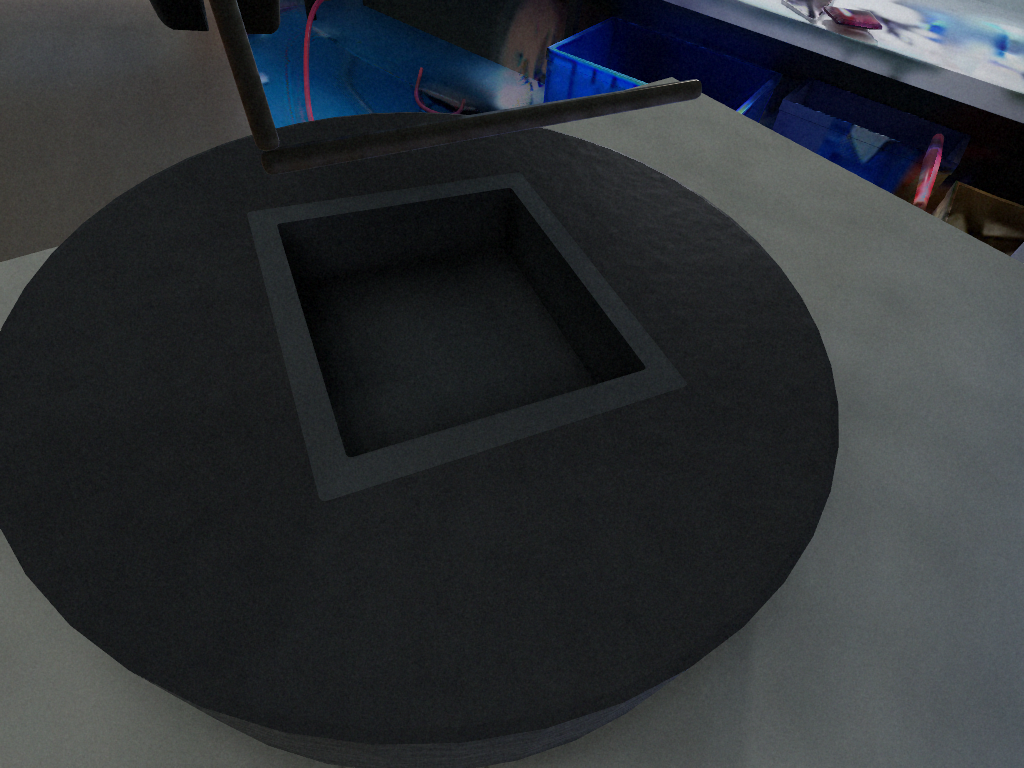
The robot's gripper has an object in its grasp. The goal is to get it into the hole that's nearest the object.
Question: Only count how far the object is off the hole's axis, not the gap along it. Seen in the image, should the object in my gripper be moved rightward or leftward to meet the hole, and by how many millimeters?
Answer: Rightward, 2 mm
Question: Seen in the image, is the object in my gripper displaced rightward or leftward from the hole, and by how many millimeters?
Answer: Leftward, 2 mm
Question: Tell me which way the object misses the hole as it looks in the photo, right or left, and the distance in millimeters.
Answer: Left, 2 millimeters
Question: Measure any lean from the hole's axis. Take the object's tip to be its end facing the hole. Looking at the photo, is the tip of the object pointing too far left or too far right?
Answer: It's pointing too far right.
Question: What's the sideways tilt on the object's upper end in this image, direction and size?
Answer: Left, 12°
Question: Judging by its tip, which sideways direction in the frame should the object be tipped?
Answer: Left
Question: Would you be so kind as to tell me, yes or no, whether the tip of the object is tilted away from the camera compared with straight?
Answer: No
